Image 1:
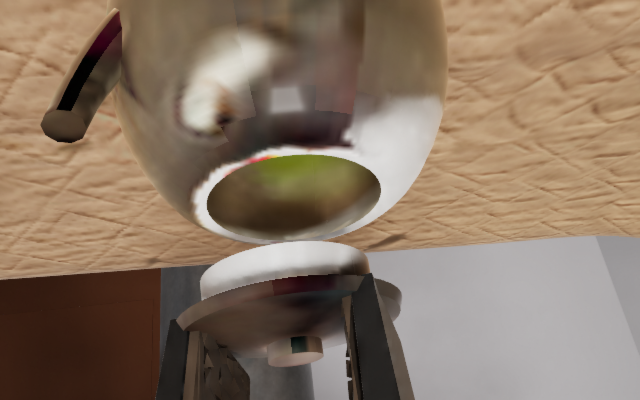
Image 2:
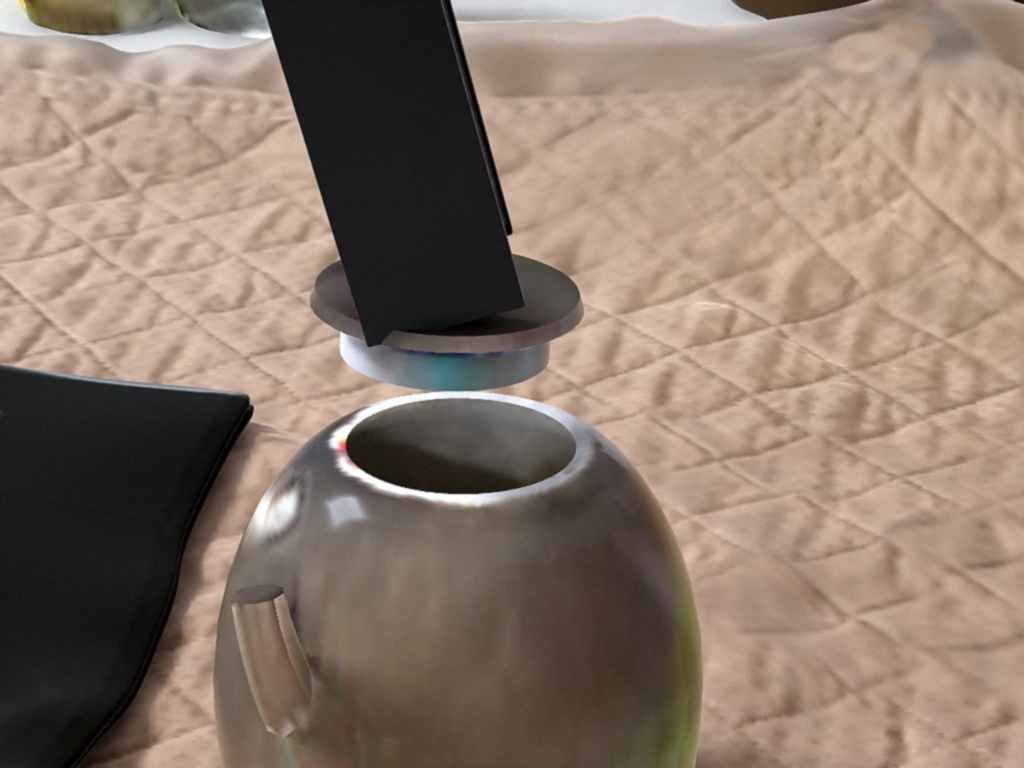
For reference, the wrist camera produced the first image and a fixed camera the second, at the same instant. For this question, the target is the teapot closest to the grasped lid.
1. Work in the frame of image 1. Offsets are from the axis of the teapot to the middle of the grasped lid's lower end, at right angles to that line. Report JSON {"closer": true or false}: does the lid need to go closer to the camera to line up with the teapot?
{"closer": false}
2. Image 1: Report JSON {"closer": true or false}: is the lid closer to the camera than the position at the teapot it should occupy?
{"closer": true}
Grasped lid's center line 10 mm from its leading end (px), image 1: [291, 322]
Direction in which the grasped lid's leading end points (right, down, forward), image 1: [-0.15, -0.88, 0.45]
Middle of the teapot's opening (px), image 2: [461, 444]
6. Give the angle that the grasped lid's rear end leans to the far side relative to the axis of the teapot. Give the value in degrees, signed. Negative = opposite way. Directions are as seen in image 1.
+1
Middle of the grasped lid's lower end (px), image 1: [285, 276]
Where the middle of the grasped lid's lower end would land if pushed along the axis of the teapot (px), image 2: [444, 451]
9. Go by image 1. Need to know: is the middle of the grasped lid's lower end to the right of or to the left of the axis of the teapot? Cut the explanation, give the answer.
Left
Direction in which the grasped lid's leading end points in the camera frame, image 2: [-0.05, 0.93, 0.37]
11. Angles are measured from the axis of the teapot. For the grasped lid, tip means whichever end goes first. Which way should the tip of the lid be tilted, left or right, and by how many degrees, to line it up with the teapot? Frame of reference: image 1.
Right, 2 degrees
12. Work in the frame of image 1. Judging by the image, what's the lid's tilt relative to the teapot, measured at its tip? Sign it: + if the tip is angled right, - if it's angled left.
-2°
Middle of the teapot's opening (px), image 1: [294, 202]
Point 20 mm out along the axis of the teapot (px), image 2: [462, 336]
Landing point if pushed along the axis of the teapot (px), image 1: [278, 199]
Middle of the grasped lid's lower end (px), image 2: [444, 352]
